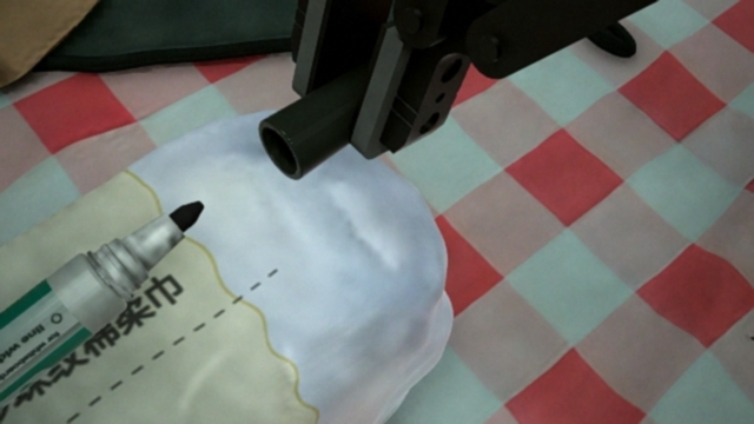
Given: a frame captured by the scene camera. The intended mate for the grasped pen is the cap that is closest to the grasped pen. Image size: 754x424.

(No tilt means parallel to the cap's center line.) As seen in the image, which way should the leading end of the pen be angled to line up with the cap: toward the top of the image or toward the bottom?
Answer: bottom

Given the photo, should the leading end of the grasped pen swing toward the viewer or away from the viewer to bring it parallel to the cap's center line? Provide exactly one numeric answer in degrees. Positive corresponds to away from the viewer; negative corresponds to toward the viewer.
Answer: 10

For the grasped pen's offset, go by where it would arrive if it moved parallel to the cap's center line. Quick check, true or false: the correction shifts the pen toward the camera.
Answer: True

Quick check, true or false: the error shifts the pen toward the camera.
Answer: False

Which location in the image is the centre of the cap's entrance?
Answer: (279, 151)

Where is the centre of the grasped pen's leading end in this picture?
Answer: (202, 203)

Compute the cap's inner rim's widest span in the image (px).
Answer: 55

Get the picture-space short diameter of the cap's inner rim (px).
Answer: 20

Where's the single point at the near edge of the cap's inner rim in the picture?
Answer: (287, 145)

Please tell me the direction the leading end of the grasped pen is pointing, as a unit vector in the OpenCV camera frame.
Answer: [0.74, -0.63, 0.24]

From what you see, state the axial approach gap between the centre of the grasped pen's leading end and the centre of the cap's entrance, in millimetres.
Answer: 21.9

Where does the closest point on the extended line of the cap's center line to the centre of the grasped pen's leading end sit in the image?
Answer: (202, 200)

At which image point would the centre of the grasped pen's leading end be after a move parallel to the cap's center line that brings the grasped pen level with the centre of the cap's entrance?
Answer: (278, 154)
